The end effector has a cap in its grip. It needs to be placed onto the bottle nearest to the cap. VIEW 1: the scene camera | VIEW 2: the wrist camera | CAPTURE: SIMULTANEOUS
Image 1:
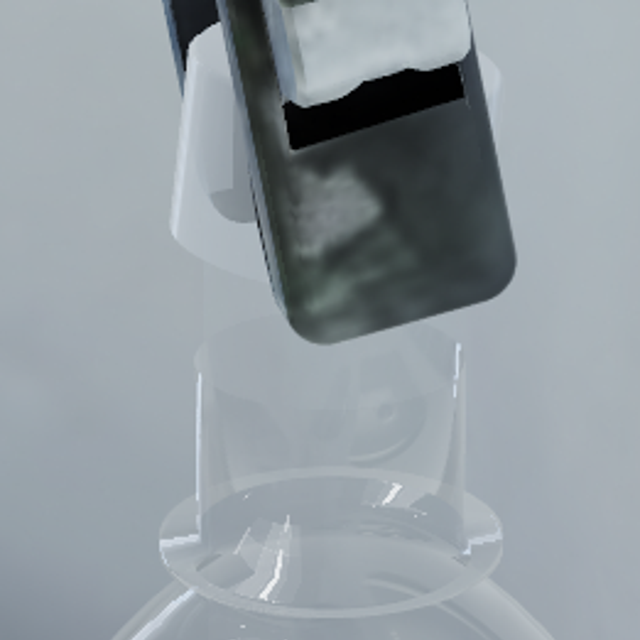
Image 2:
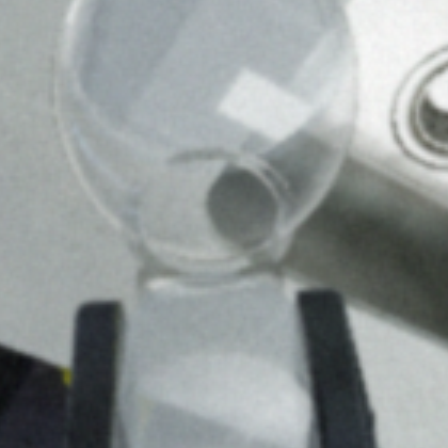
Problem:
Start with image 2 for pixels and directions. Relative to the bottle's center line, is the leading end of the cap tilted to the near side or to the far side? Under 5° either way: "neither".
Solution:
Far side
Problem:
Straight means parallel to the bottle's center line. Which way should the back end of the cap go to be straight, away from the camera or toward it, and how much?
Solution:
Away from the camera, 7 degrees.
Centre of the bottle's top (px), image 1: (330, 528)
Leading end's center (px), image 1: (327, 239)
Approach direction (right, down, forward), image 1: [0.01, 0.91, 0.41]
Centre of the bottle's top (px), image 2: (208, 226)
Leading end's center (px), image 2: (215, 345)
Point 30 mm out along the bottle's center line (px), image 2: (211, 345)
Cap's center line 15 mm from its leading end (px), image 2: (217, 413)
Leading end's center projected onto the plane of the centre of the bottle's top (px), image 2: (211, 227)
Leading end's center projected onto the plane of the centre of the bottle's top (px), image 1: (329, 530)
